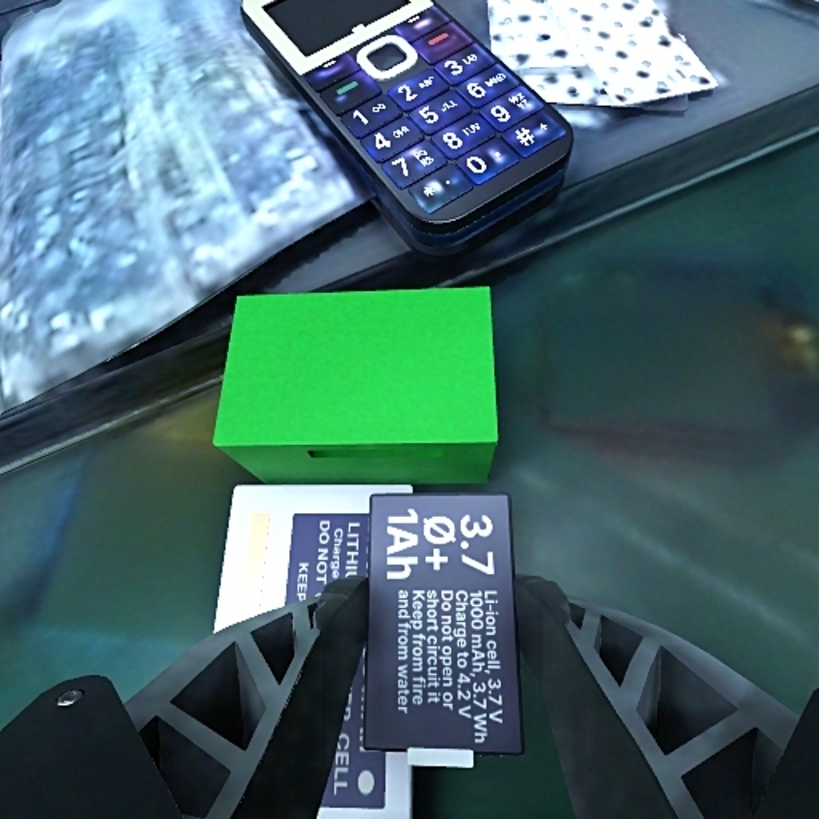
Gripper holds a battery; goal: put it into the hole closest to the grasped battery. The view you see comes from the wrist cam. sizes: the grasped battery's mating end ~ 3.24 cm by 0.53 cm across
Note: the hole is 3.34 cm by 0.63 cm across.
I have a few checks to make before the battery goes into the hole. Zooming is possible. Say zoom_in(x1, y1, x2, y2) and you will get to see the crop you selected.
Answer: zoom_in(200, 339, 680, 819)
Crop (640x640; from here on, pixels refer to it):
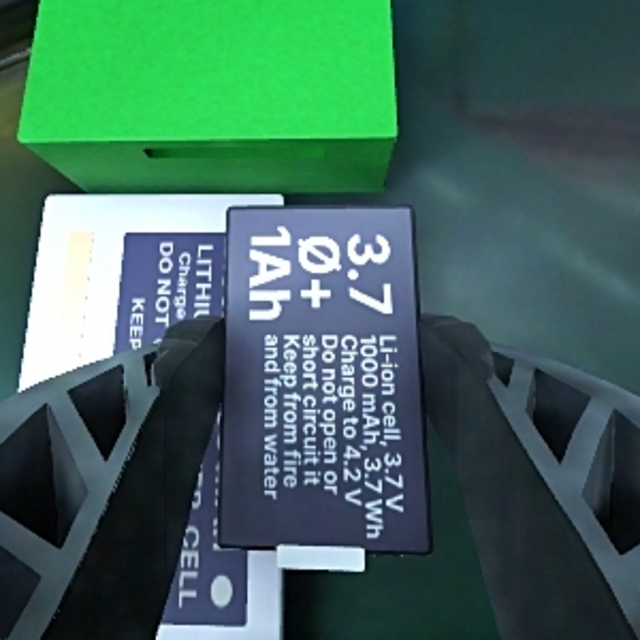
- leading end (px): (319, 206)
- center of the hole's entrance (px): (234, 152)
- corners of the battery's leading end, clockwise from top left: (225, 204), (414, 202), (412, 207), (229, 209)
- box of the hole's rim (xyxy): [141, 146, 325, 158]
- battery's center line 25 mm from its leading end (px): (321, 359)
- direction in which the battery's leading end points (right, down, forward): [0.00, -0.95, 0.31]
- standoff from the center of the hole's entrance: 10.7 mm
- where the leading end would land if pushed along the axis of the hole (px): (318, 147)

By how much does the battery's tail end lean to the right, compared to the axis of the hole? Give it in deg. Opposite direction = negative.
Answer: 1

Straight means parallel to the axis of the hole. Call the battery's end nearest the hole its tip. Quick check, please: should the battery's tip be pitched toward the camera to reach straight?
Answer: No

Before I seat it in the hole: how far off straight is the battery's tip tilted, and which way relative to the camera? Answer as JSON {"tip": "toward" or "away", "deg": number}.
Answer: {"tip": "toward", "deg": 4}

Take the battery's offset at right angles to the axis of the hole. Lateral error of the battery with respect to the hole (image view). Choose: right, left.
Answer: Right

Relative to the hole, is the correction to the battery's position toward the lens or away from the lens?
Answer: Away from the lens

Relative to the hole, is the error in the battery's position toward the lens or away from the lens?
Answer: Toward the lens

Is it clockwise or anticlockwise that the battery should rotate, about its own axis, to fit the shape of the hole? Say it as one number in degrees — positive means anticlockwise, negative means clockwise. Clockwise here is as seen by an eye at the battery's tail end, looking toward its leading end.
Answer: -1
